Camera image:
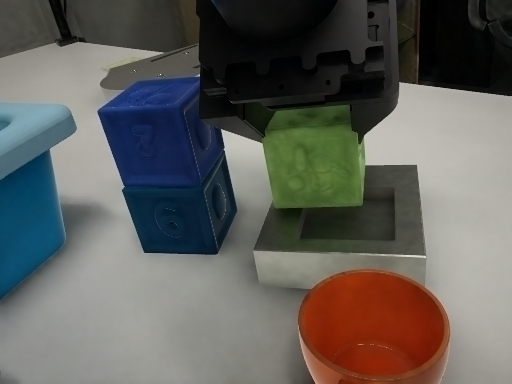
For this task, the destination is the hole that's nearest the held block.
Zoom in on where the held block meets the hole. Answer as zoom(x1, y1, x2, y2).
zoom(190, 20, 430, 260)
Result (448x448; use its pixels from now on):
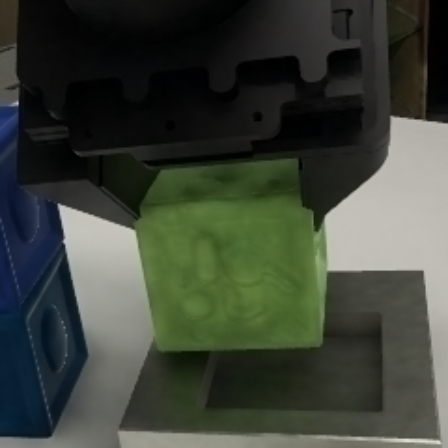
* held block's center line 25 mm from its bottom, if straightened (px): [241, 244]

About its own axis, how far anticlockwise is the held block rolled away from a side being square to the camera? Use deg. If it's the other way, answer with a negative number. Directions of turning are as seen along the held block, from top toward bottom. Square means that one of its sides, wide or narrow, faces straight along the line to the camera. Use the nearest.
-10
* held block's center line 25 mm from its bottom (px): [239, 244]

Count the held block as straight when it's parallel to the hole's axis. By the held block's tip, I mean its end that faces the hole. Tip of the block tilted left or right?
Right
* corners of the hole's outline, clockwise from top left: [221, 312], [381, 312], [383, 413], [194, 407]

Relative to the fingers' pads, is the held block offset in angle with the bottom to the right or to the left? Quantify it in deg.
0 degrees
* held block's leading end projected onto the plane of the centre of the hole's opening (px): [247, 318]
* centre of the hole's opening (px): [293, 357]
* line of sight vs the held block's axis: 59 degrees

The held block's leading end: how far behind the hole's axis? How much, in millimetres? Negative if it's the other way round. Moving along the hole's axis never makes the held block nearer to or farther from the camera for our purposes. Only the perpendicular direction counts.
26

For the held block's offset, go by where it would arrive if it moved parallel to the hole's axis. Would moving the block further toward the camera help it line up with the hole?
Yes
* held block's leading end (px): [246, 308]
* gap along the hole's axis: 4 mm

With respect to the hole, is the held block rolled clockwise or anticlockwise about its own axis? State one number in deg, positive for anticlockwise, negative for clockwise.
1
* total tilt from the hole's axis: 2 degrees
